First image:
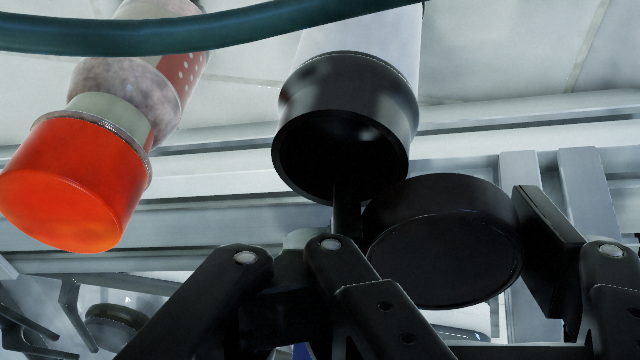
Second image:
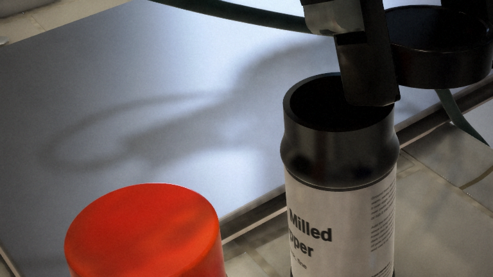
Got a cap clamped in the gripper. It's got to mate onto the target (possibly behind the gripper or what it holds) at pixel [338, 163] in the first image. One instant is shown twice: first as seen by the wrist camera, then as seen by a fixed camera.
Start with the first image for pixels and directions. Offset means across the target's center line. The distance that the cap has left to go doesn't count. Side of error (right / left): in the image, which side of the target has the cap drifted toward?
Right
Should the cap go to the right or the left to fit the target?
It should go to the left.
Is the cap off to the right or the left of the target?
It's off to the right.
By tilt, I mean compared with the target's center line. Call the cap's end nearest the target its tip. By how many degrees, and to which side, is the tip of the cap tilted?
6° to the left
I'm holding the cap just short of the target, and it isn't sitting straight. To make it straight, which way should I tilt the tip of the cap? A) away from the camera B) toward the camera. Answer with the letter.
B
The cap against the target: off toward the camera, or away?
away
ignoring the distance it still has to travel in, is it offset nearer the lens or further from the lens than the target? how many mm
further from the lens, 13.3 mm
